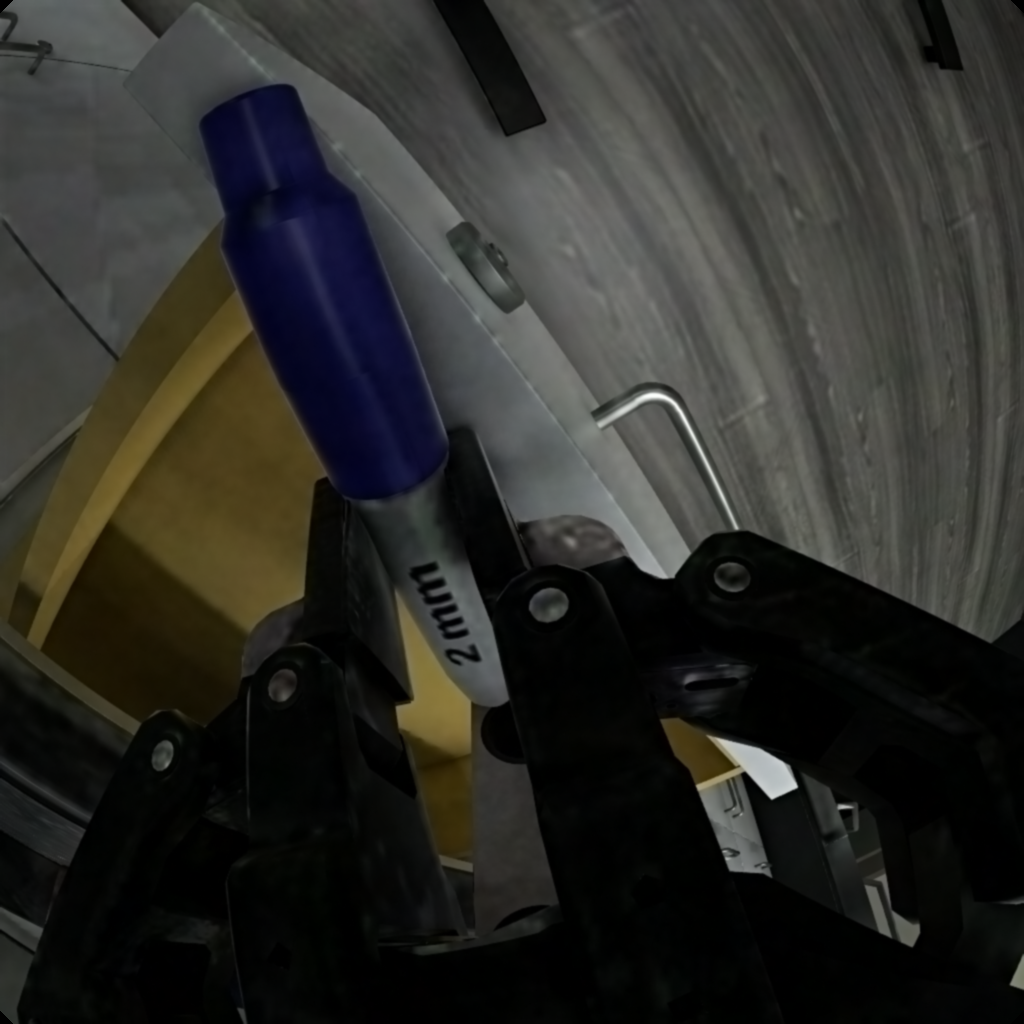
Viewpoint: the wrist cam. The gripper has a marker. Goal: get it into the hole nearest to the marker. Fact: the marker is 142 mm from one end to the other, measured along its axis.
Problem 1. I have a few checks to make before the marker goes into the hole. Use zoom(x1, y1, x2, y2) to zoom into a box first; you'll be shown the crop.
zoom(330, 550, 640, 860)
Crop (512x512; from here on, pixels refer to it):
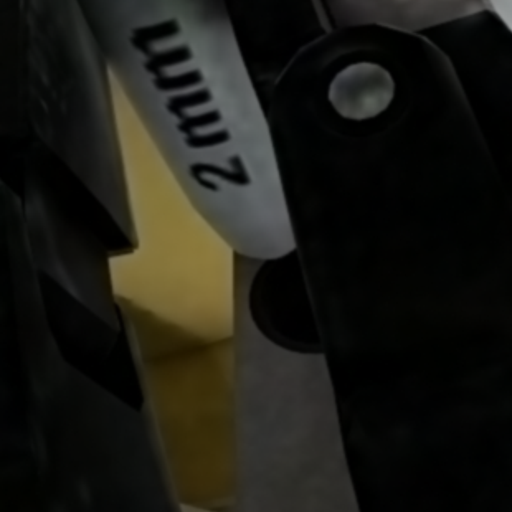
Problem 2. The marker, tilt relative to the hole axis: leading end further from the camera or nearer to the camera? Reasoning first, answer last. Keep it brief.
If it were straight, the marker would be seen about 35° from end-on
It's seen about 29° from end-on
Its tail end leans 35 - 29 = 6° nearer to the camera, so its leading end points further from the camera
Answer: further
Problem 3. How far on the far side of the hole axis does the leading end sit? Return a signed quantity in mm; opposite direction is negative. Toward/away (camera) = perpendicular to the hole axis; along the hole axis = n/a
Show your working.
Leading end at (272, 233), hole at (318, 292)
Gap along the axis ≈ 11.1 mm
Pushed straight in, it lands at (286, 264)
Its miss has a component of 38.4 px further from the camera
Scale that way ≈ 4.64 px/mm
Offset = 38.4 / 4.64 = 8.3 mm
Answer: 8.3
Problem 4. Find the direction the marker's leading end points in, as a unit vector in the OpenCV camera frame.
[0.19, 0.72, 0.67]
